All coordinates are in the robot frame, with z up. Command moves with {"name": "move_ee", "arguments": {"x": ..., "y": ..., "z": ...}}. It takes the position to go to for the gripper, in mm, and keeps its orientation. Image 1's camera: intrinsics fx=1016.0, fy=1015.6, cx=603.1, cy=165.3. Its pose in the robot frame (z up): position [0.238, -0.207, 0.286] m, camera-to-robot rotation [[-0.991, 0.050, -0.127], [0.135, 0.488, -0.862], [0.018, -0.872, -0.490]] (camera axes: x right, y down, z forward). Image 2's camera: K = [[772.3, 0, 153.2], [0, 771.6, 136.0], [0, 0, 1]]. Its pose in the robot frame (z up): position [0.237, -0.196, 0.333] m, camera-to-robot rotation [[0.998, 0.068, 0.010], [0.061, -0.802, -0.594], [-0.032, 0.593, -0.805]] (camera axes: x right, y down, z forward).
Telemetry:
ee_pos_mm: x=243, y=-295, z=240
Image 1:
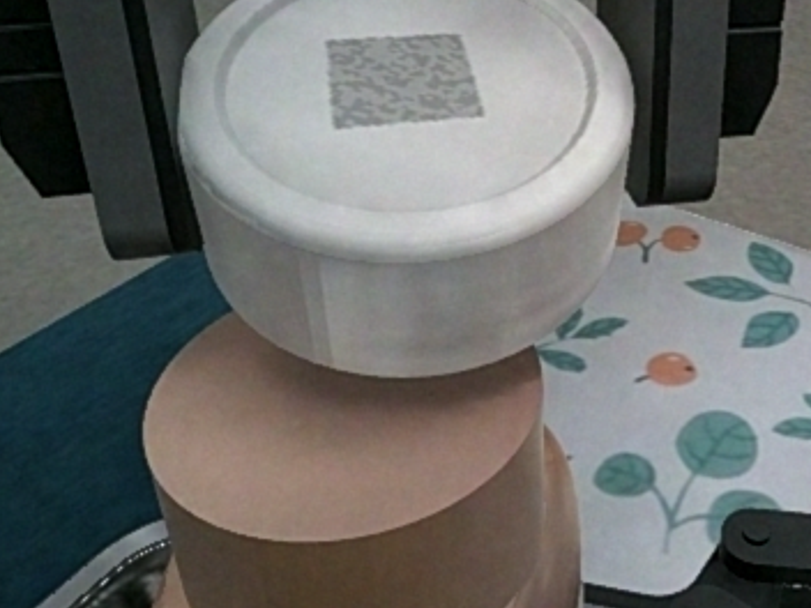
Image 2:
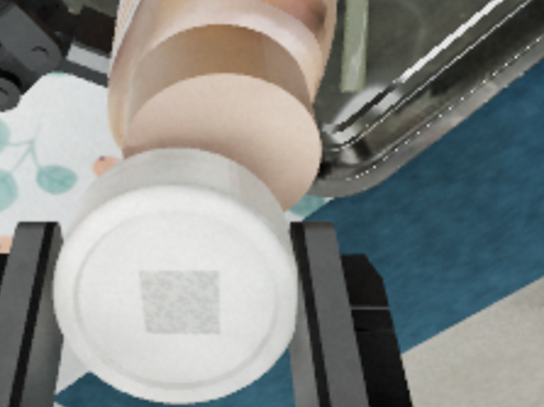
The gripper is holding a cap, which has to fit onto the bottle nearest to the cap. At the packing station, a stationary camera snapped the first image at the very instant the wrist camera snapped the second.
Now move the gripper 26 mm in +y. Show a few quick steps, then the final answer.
Now at x=243, y=-295, z=240
Move by x=0, y=26, z=0
x: 243 + 0 = 243
y: -295 + 26 = -269
z: 240 + 0 = 240
So: {"name": "move_ee", "arguments": {"x": 243, "y": -269, "z": 240}}
